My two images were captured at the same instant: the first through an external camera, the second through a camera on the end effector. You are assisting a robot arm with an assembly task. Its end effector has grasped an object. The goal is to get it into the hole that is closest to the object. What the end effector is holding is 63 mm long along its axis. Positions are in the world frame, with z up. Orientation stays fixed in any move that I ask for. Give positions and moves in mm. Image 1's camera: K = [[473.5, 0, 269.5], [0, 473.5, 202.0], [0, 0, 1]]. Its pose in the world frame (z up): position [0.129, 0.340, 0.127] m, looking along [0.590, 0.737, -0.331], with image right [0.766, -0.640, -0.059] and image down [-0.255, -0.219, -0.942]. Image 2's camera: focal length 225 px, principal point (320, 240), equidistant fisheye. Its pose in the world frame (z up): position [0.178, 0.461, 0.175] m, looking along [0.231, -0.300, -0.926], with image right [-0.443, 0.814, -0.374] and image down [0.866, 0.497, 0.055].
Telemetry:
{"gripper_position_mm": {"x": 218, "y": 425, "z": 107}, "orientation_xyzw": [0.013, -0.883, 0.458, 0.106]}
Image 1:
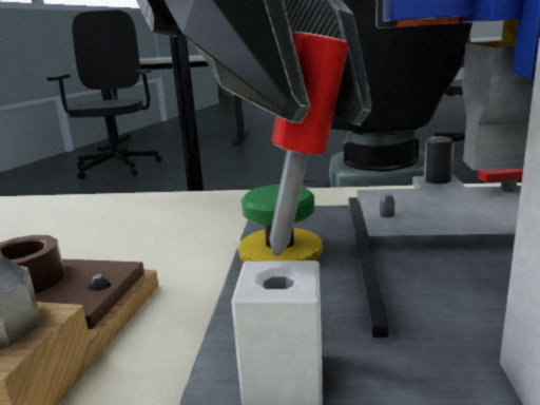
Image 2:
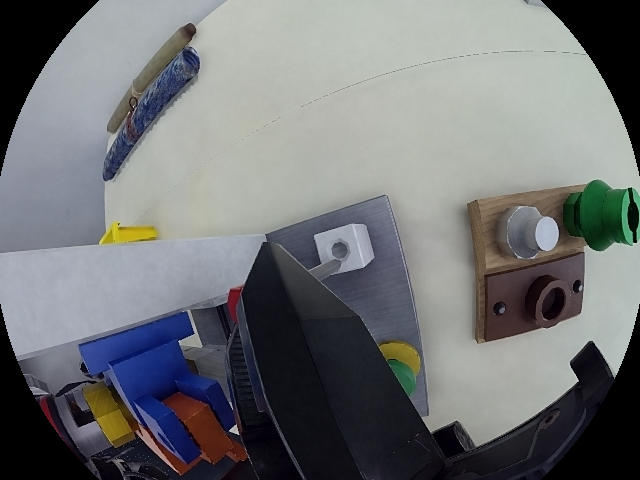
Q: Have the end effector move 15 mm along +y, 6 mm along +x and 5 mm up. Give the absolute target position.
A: {"x": 224, "y": 440, "z": 112}
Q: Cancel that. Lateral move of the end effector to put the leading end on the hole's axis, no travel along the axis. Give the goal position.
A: {"x": 214, "y": 420, "z": 107}
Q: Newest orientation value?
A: [0.013, -0.883, 0.458, 0.106]
